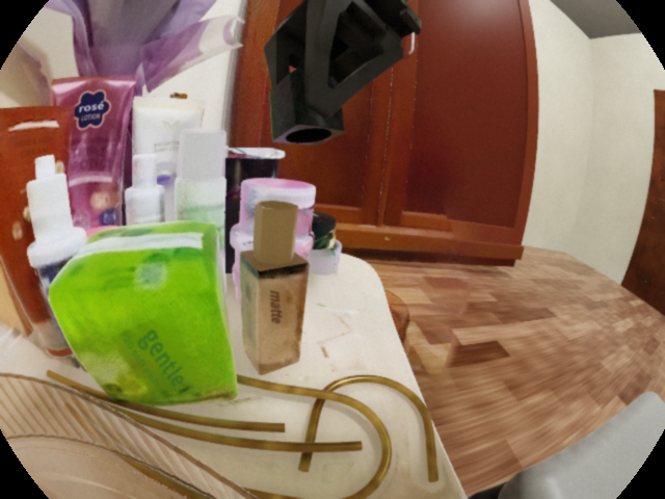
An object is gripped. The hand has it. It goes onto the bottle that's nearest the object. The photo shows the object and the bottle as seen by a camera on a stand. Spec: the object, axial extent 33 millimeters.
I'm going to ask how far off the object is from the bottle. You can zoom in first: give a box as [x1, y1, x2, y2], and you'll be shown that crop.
[220, 20, 430, 230]
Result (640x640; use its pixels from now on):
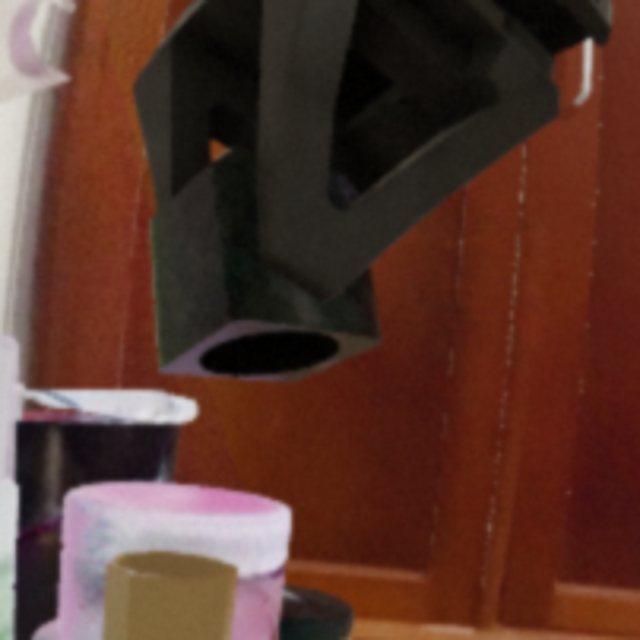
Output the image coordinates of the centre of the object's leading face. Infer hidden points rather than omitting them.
x=269, y=354
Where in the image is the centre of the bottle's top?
x=172, y=564
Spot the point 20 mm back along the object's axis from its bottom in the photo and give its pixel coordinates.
x=259, y=255
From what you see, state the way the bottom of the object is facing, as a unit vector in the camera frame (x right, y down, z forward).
[0.11, 0.99, 0.13]
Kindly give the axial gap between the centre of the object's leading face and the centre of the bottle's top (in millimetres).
38.3
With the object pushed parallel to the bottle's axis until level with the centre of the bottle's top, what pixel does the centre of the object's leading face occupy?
x=244, y=563
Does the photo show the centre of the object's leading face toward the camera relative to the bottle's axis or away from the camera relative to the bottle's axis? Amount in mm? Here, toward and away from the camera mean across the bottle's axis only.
Unclear from this view: probably between 1.0 mm away and 13.0 mm away. I'd look again from closer, or from another side.
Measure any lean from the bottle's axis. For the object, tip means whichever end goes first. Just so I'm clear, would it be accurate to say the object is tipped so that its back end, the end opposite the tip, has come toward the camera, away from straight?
No
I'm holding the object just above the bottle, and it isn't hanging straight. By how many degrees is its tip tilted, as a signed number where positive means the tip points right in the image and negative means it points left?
12.0°
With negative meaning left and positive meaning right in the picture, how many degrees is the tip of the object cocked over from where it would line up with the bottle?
12.0°
